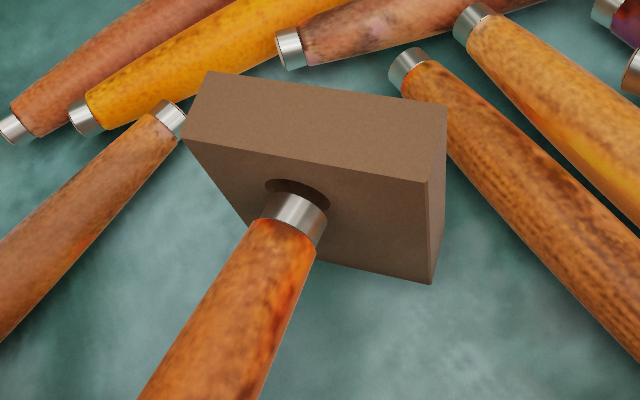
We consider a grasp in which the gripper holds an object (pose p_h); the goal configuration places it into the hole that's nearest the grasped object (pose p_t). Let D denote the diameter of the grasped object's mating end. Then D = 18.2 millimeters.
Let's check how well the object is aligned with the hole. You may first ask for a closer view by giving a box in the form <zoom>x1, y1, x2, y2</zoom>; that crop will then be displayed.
<zoom>140, 30, 510, 400</zoom>
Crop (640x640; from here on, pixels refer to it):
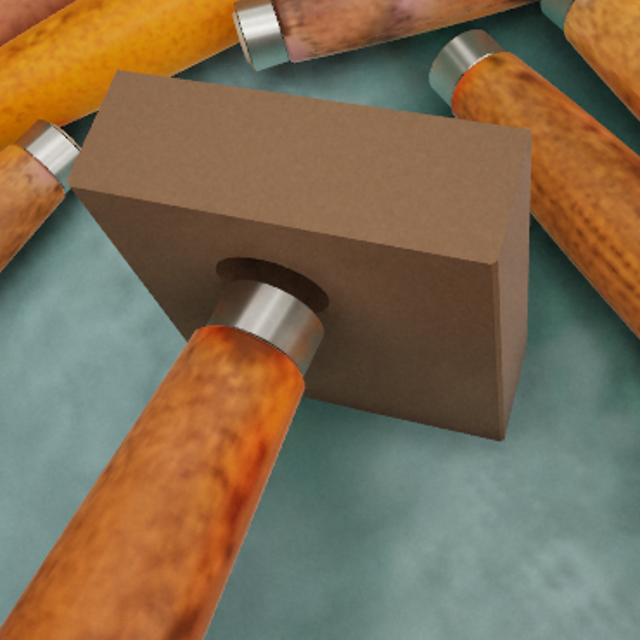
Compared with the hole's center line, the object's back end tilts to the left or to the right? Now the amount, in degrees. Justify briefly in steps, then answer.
Leading end at (279, 304)
50 mm back along its center line: (128, 590)
If it were straight, that would be at (173, 611)
The difference has a component of 48.8 px to the left
At about 7.02 px/mm, that's 48.8 / 7.02 = 7.0 mm
Its back end leans asin(7.0 / 50) = 8° that way, so its leading end points to the right
Answer: Left, 8°
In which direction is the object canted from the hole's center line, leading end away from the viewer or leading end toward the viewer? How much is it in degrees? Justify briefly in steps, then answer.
If it were straight, the object would be seen about 70° from end-on
It's seen about 66° from end-on
Its back end leans 70 - 66 = 4° toward the viewer, so its leading end points away from the viewer
Answer: Away, 4°
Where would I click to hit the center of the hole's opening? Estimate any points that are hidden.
(272, 286)
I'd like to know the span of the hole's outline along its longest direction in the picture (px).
119 px
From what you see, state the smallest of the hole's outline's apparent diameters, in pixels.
43 px
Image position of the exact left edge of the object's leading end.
(231, 280)
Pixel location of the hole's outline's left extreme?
(215, 267)
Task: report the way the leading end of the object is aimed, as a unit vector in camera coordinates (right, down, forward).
[0.41, -0.80, 0.43]
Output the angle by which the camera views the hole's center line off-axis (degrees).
69°
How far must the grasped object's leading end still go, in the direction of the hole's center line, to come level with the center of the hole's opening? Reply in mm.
2.8 mm
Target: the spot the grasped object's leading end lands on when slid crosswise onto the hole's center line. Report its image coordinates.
(267, 301)
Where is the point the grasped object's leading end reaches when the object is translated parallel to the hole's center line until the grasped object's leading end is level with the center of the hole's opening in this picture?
(284, 289)
